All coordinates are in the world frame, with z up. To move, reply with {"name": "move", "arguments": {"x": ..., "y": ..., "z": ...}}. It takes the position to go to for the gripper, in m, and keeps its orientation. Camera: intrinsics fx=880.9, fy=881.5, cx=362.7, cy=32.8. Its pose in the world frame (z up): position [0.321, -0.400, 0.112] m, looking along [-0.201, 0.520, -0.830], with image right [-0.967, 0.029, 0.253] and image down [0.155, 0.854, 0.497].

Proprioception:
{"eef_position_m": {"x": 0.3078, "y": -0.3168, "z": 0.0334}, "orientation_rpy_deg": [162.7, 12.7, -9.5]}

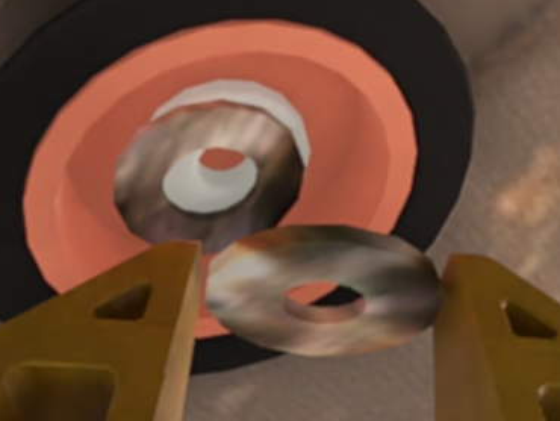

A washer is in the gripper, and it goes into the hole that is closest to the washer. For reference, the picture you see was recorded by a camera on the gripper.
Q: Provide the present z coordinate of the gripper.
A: 0.0334 m

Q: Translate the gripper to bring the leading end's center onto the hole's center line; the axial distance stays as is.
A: {"name": "move", "arguments": {"x": 0.3177, "y": -0.3245, "z": 0.0334}}

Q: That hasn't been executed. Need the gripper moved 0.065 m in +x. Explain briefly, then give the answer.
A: Now at {"x": 0.3078, "y": -0.3168, "z": 0.0334}
Move by {"x": 0.0650, "y": 0.0000, "z": 0.0000}
x: 0.3078 + 0.0650 = 0.3728
y: -0.3168 + 0.0000 = -0.3168
z: 0.0334 + 0.0000 = 0.0334
Final answer: {"name": "move", "arguments": {"x": 0.3728, "y": -0.3168, "z": 0.0334}}
